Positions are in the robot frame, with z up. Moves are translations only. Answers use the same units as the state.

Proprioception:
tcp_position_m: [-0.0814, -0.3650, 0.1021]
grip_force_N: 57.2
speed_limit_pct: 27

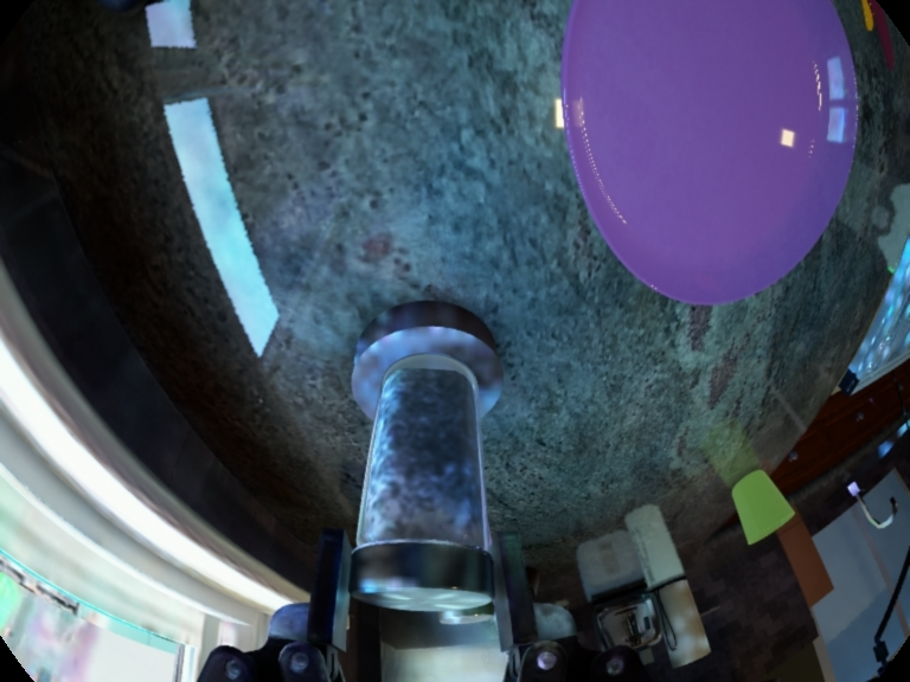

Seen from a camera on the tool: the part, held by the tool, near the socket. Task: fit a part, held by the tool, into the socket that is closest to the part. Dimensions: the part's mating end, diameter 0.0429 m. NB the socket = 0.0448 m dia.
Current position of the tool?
[-0.0814, -0.3650, 0.1021]

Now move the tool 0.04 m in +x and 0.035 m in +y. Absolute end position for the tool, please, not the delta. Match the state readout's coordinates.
[-0.0414, -0.3300, 0.1021]

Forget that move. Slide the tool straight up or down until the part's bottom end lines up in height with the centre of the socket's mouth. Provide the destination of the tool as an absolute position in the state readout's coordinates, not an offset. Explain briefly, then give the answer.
Now at [-0.0814, -0.3650, 0.1021]
Move by [0.0000, 0.0000, -0.0041]
x: -0.0814 + 0.0000 = -0.0814
y: -0.3650 + 0.0000 = -0.3650
z: 0.1021 - 0.0041 = 0.0980
=> [-0.0814, -0.3650, 0.0980]
